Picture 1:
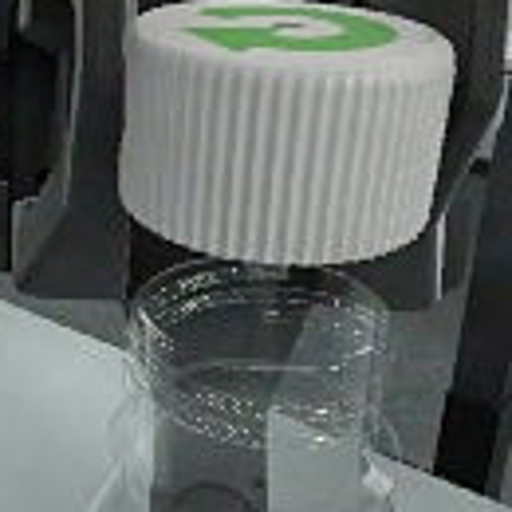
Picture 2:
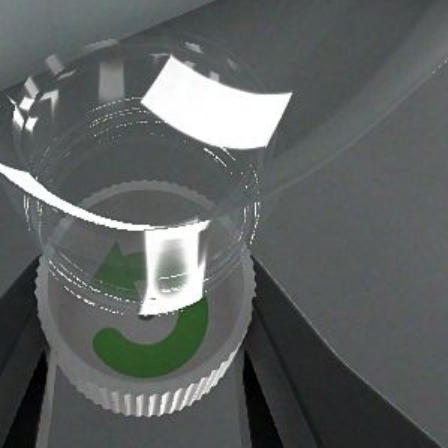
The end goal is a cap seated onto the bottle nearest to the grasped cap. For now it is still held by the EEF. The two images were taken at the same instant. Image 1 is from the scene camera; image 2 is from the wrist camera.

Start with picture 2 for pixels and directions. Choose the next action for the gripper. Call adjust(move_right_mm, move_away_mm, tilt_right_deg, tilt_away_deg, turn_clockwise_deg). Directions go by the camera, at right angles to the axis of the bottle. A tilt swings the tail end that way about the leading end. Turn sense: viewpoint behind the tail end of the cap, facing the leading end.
adjust(-0.8, 3.2, 0, -6, 0)
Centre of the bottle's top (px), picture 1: (261, 303)
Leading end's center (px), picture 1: (272, 191)
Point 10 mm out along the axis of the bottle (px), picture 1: (267, 214)
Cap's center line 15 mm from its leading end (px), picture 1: (285, 47)
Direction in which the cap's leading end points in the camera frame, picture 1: [-0.04, 0.89, 0.45]
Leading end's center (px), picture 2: (146, 277)
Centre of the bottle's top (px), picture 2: (143, 216)
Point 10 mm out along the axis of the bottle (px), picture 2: (142, 252)
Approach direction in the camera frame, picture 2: [0.06, -0.67, -0.74]
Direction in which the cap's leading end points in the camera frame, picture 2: [0.05, -0.60, -0.80]
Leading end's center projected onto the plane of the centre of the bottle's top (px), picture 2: (148, 237)
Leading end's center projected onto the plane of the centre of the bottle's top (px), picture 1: (265, 290)
